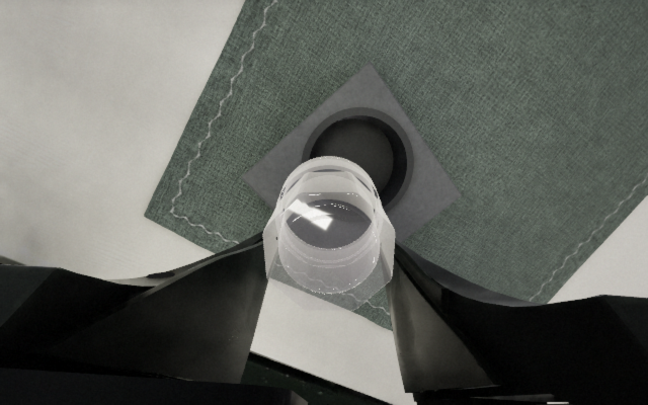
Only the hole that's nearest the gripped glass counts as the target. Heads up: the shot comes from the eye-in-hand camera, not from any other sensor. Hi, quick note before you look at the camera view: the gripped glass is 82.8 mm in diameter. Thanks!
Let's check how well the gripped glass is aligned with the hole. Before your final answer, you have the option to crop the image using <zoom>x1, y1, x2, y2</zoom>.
<zoom>210, 80, 460, 330</zoom>
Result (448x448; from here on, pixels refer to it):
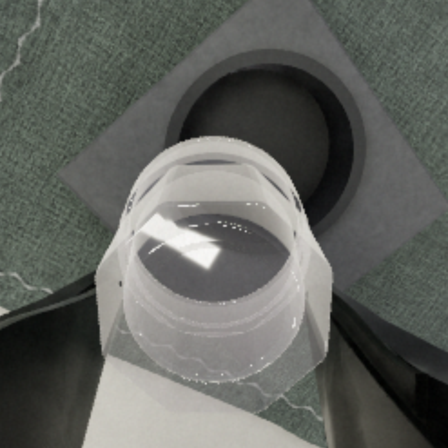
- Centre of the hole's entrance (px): (266, 158)
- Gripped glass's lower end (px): (213, 225)
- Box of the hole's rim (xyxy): [177, 64, 353, 243]
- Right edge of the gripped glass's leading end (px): (301, 225)
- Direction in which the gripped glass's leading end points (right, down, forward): [0.02, -0.26, 0.97]
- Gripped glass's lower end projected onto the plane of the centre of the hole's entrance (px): (212, 222)
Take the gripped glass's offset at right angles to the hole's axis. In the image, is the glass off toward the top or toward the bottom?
Bottom
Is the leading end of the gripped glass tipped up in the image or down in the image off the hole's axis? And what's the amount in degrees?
Down, 0.6°
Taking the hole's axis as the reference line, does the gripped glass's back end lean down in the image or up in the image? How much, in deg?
Up, 0.6°
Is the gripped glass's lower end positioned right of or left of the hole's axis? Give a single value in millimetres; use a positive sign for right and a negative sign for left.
-25.2
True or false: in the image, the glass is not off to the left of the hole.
False
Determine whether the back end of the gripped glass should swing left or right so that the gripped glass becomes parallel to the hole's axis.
Right
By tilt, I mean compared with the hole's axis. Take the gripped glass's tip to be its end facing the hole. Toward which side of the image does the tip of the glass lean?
Right
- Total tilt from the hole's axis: 5.5°
